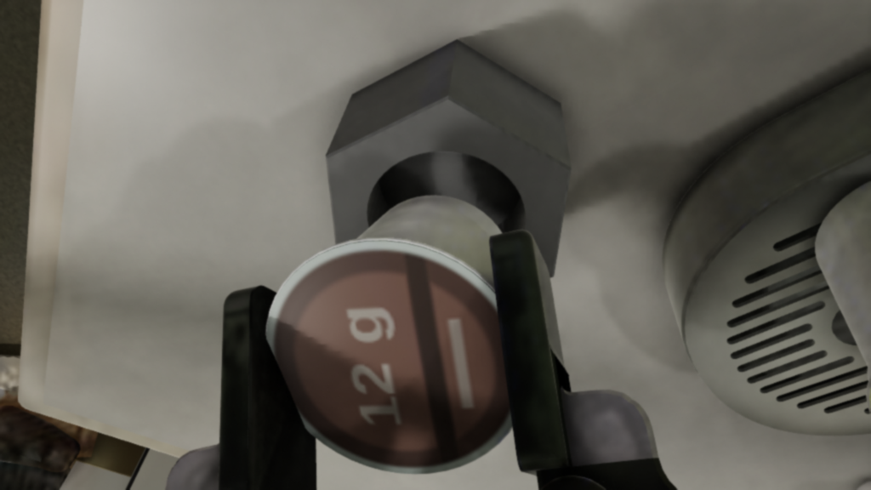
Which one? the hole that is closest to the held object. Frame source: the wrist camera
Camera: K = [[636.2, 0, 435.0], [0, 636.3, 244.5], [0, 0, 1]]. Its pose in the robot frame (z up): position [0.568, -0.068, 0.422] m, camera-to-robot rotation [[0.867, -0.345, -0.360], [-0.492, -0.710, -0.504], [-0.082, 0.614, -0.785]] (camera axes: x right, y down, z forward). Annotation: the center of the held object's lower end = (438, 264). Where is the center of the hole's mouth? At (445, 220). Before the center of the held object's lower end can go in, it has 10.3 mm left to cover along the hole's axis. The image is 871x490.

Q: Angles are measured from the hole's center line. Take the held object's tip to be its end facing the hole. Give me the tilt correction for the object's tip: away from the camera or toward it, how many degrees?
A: Toward the camera, 15°
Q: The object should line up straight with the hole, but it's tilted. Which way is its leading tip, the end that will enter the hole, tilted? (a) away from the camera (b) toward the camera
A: a
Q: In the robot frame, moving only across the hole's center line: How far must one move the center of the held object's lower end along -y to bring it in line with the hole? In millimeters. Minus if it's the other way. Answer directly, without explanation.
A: -4.6
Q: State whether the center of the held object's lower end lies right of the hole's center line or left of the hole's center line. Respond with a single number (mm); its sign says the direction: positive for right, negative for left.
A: -0.4
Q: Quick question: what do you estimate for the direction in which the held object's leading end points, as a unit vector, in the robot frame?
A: [-0.04, -0.29, -0.96]
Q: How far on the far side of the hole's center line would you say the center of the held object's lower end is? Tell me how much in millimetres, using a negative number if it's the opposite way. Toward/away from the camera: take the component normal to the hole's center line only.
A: 5.8
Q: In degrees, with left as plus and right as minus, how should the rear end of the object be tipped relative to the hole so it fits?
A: -8°
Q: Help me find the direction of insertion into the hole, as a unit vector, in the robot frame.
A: [0.00, 0.00, -1.00]
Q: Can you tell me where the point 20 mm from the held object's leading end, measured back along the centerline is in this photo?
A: (421, 301)
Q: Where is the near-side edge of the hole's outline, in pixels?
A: (454, 151)
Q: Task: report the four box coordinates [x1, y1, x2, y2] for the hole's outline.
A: [366, 151, 525, 280]
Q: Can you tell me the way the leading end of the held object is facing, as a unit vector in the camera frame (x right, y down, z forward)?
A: [0.18, -0.37, 0.91]
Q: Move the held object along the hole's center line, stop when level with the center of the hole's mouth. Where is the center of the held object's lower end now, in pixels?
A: (441, 239)
